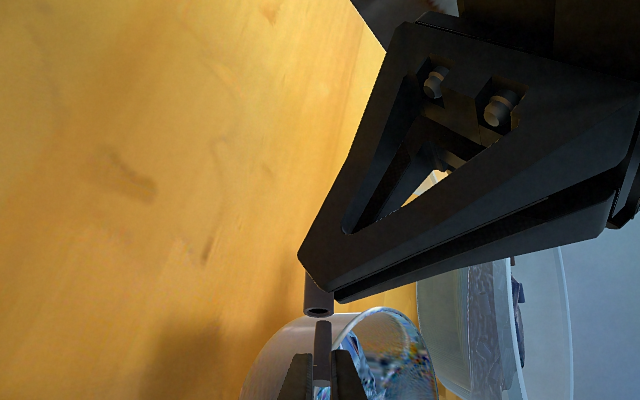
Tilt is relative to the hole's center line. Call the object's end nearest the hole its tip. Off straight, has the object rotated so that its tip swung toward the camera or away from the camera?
Away from the camera

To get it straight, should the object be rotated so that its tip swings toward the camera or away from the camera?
Toward the camera

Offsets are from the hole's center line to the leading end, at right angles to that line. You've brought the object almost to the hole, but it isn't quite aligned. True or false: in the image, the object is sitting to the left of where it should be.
False

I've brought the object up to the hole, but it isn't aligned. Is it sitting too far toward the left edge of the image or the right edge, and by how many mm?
The right edge, 2 mm

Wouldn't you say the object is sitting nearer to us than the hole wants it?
No
